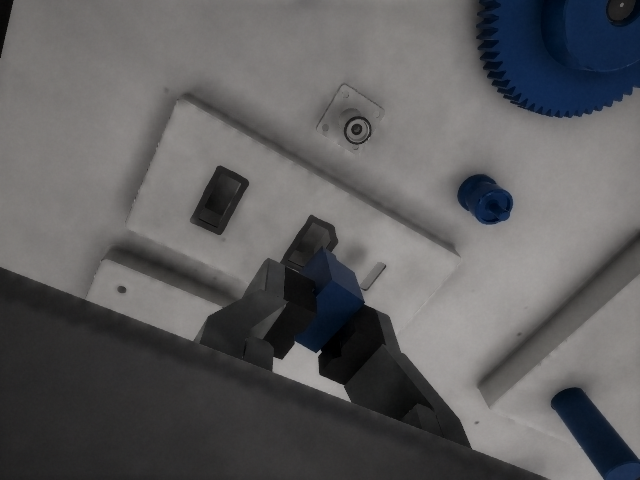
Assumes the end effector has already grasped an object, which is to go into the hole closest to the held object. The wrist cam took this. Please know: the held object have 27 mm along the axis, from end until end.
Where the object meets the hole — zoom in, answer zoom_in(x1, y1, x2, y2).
zoom_in(220, 150, 390, 320)
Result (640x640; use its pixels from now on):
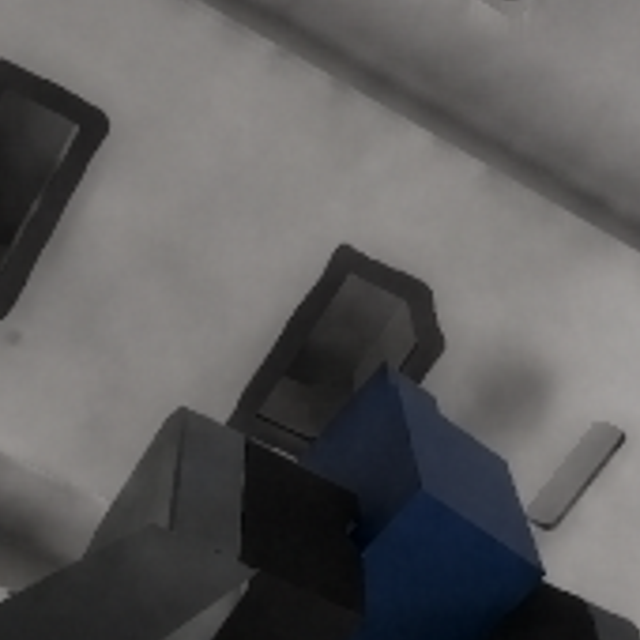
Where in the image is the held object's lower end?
(357, 452)
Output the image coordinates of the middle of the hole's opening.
(344, 368)
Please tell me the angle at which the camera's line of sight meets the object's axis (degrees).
29°
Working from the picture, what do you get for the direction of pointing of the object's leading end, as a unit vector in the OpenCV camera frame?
[-0.10, -0.41, 0.91]
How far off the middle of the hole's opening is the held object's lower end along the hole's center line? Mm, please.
16 mm
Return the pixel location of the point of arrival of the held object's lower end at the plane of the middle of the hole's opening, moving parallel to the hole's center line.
(349, 367)
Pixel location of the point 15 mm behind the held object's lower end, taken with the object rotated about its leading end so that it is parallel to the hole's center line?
(368, 553)
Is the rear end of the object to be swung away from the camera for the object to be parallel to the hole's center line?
yes
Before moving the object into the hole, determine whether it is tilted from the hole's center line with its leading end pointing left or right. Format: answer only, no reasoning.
left
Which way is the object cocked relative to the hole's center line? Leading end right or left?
left
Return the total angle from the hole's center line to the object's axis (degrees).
4°
